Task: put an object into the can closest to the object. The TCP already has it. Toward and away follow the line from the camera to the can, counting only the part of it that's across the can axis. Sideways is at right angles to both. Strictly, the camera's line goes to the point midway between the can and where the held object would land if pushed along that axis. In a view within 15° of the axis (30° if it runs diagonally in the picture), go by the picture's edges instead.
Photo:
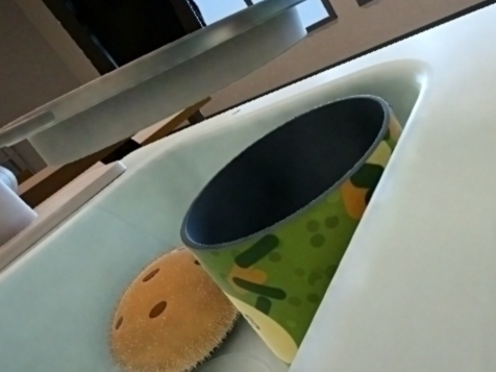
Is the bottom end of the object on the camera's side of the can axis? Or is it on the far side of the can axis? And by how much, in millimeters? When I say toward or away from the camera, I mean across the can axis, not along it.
camera's side, 9.1 mm
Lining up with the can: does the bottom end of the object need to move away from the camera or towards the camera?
away
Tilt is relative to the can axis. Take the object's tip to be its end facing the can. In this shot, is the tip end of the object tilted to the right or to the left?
It's tilted to the left.
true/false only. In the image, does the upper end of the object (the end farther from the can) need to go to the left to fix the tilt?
true
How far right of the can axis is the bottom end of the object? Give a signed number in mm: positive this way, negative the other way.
-9.4
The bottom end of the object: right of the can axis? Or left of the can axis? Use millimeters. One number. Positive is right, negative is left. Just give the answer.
-9.4
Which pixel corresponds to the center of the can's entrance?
(282, 159)
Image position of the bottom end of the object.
(188, 91)
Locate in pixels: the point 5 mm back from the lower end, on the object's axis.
(176, 71)
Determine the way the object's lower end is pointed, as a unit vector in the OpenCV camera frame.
[0.42, 0.86, 0.28]
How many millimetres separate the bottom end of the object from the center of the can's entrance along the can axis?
28.8 mm
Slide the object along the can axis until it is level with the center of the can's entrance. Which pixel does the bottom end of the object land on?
(258, 191)
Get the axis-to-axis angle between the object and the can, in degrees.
5 degrees
